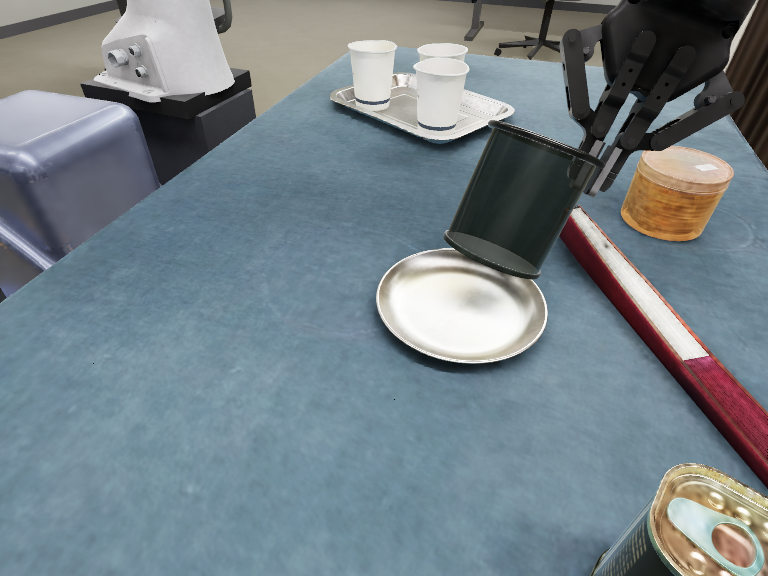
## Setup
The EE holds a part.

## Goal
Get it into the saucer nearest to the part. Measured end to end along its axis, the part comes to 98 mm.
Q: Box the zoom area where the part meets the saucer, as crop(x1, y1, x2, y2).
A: crop(280, 60, 670, 450)
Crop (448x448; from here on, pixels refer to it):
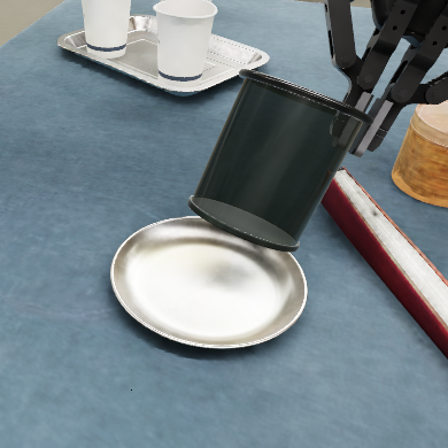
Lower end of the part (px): [241, 225]
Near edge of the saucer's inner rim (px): [192, 341]
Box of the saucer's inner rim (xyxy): [113, 218, 302, 344]
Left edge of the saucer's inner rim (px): [116, 256]
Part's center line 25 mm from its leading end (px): [256, 193]
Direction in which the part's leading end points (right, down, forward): [-0.35, 0.88, 0.33]
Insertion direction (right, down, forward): [-0.02, 0.76, 0.65]
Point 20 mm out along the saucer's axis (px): [210, 251]
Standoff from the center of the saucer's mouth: 29 mm
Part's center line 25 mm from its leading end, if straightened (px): [247, 195]
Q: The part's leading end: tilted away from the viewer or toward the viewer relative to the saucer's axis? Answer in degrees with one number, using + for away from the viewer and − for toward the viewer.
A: -23
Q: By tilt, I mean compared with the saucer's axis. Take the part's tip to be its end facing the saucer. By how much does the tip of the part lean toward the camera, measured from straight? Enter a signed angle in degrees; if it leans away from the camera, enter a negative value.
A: 23°
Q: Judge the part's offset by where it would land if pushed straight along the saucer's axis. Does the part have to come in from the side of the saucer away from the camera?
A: Yes
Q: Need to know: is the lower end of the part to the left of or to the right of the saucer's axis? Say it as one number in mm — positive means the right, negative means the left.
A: 18
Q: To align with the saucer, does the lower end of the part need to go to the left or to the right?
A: Left
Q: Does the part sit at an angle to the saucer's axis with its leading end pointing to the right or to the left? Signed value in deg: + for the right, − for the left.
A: -14
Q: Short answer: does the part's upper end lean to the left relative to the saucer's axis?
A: No
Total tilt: 27°
